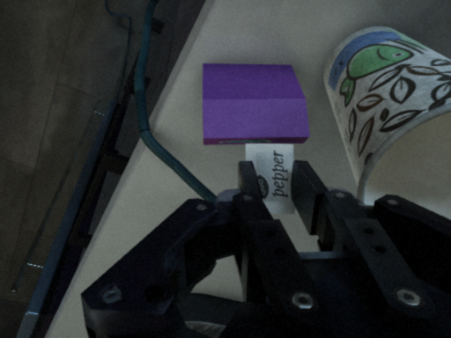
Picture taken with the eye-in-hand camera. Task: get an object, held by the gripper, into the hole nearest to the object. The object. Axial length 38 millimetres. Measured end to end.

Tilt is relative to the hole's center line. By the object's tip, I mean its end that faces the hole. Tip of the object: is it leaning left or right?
Right.
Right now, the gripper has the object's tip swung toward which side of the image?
Right
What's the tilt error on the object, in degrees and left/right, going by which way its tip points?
3.0° right
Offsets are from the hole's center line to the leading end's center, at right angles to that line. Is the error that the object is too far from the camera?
No
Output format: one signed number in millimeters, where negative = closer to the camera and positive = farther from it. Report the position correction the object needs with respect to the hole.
10.6
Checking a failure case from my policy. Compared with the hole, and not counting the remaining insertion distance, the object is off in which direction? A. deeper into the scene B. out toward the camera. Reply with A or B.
B
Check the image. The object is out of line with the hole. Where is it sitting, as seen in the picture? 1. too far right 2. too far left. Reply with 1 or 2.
1
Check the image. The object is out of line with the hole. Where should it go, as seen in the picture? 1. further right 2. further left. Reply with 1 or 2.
2
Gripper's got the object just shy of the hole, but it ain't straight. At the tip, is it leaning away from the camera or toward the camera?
Toward
